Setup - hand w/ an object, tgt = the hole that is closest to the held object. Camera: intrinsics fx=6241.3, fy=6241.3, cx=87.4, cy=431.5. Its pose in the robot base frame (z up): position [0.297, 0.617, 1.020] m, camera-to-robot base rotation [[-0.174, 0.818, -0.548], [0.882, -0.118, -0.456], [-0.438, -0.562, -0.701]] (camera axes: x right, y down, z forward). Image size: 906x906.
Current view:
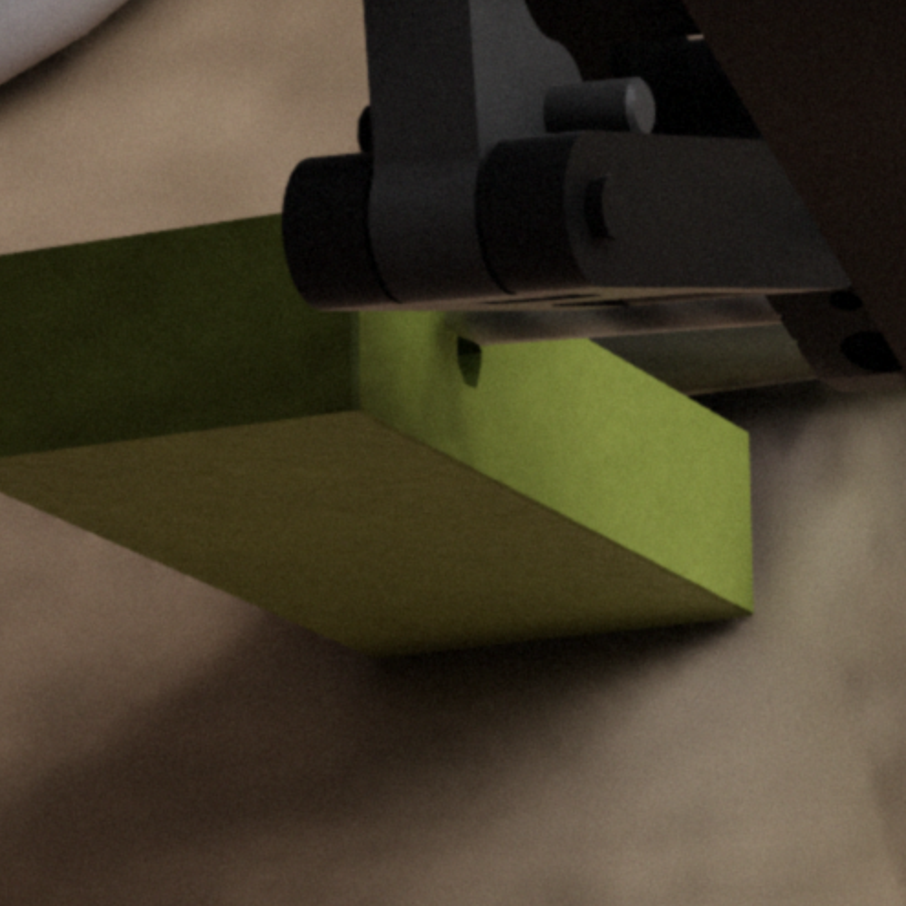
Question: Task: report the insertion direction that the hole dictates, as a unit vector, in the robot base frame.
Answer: [0.00, -1.00, 0.00]

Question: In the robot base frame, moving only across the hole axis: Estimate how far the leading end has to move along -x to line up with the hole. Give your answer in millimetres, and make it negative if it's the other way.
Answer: 0.0

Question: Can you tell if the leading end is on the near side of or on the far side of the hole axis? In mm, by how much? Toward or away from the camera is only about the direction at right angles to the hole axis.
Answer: 4.8 mm to the near side

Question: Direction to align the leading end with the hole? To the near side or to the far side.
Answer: far side

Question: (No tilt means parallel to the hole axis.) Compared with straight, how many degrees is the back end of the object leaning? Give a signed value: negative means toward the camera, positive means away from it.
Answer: -1.9°

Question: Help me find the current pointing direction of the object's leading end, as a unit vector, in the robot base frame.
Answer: [-0.06, -1.00, 0.01]

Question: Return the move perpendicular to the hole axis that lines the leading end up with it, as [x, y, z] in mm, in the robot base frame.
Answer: [0.0, 0.0, -6.1]

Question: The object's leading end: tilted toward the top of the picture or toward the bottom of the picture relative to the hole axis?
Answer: up

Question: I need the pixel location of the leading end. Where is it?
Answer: (448, 320)

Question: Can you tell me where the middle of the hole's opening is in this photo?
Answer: (469, 357)

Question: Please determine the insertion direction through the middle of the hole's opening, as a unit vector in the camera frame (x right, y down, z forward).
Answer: [-0.88, 0.12, 0.46]

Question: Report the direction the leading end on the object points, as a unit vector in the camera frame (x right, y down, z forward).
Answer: [-0.87, 0.06, 0.48]

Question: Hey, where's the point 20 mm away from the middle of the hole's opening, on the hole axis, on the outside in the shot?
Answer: (661, 331)

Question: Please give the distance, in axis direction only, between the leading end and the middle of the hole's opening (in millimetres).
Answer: 0.4

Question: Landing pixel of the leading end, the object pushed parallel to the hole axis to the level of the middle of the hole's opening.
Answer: (444, 321)

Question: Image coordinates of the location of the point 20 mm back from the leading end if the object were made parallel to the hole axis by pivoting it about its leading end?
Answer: (641, 294)
